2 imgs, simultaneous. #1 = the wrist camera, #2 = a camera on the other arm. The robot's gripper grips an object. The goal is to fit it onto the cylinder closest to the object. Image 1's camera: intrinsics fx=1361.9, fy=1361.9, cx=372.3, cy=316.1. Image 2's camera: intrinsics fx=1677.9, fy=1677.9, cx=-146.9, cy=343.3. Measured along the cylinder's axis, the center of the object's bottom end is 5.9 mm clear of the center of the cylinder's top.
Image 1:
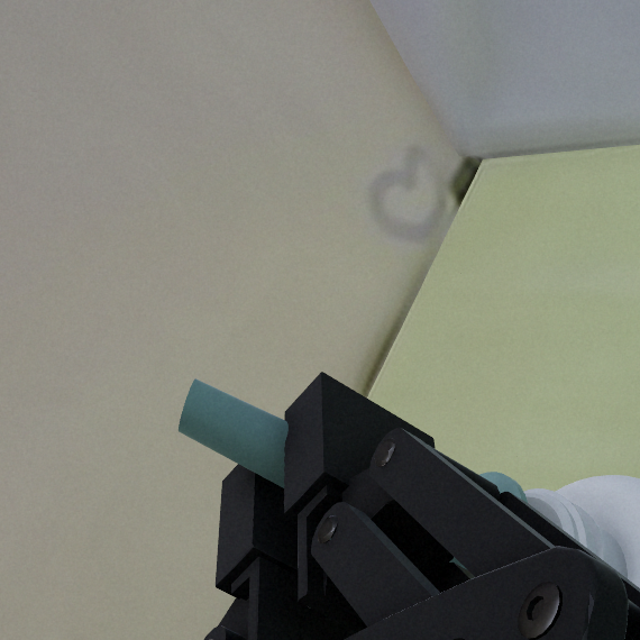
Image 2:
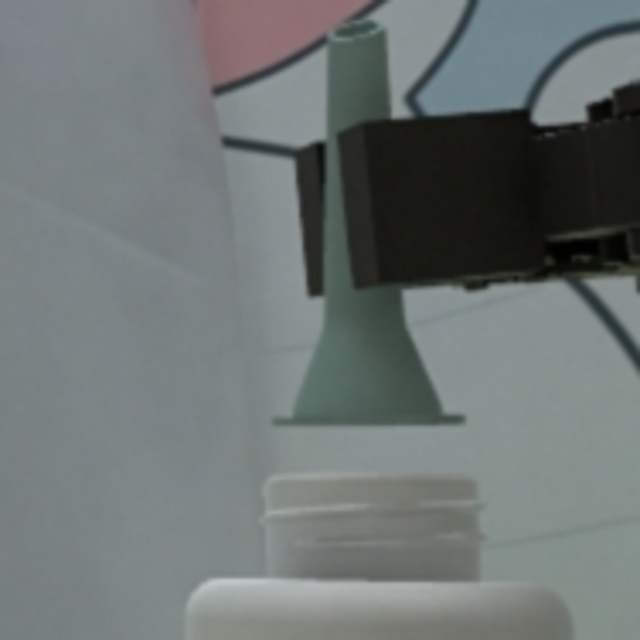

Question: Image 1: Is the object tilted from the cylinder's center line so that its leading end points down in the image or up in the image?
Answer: Up
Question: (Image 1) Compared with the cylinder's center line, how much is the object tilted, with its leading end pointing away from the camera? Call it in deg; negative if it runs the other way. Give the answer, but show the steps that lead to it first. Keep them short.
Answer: Leading end at x=474, y=548
30 mm back along its center line: x=296, y=459
If it were straight, that would be at x=311, y=449
The difference has a component of 8.1 px away from the camera
At about 3.97 px/mm, that's 8.1 / 3.97 = 2.0 mm
Its back end leans asin(2.0 / 30) = 4° that way, so its leading end points towards the camera
Answer: -4
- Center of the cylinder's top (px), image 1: x=504, y=566
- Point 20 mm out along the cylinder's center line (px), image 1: x=401, y=504
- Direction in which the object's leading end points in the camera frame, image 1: [0.78, 0.45, 0.43]
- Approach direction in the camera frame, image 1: [0.72, 0.50, 0.49]
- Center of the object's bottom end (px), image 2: x=366, y=424
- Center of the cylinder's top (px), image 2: x=369, y=475
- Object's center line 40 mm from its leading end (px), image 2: x=357, y=83
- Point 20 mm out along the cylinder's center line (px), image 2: x=362, y=305
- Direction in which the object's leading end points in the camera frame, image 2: [0.01, 1.00, -0.04]
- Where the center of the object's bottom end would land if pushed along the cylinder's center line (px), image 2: x=368, y=475
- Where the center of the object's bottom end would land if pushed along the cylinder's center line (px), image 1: x=503, y=566
